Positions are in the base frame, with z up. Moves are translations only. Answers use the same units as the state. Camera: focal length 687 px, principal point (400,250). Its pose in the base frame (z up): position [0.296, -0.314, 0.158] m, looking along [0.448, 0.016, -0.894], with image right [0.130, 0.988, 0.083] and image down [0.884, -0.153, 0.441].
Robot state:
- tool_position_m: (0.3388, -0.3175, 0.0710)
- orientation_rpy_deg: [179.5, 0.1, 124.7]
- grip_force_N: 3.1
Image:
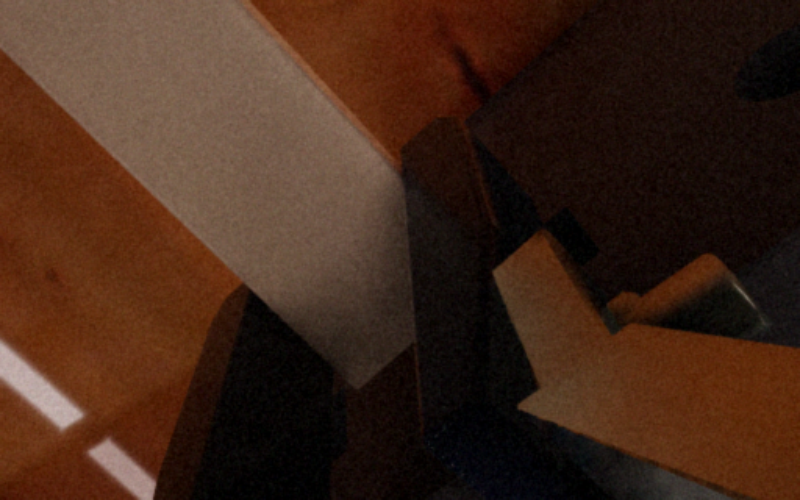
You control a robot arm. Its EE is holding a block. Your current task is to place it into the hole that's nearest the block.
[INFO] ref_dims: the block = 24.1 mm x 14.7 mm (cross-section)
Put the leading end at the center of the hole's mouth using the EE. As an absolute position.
(0.3378, -0.3031, 0.0674)
